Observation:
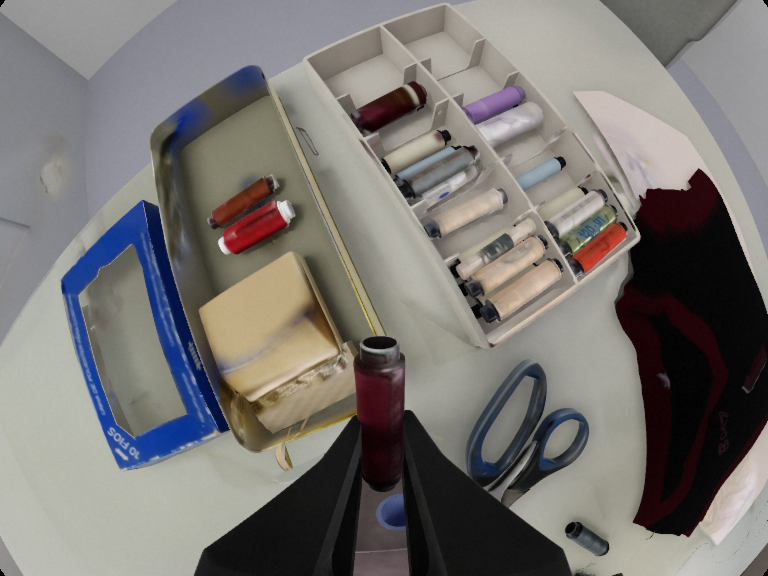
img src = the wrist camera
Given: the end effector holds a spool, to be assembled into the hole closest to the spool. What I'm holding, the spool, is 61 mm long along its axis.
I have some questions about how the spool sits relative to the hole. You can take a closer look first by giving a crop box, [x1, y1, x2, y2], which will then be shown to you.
[270, 316, 530, 576]
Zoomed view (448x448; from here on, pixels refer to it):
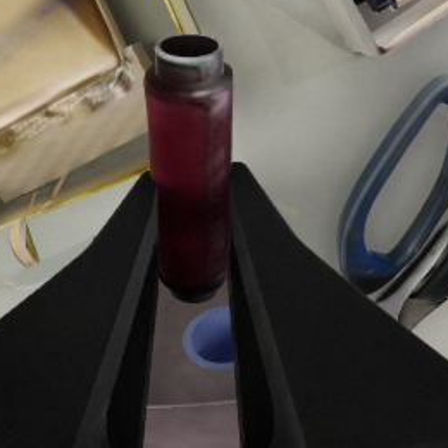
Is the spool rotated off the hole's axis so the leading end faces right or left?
Left
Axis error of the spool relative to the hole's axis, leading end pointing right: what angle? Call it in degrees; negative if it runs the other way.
-9
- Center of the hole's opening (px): (224, 336)
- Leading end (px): (194, 285)
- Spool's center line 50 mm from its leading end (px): (190, 98)
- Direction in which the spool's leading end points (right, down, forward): [0.01, 0.97, 0.23]
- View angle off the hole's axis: 37°
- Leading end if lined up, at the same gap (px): (209, 278)
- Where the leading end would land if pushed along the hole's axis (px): (210, 343)
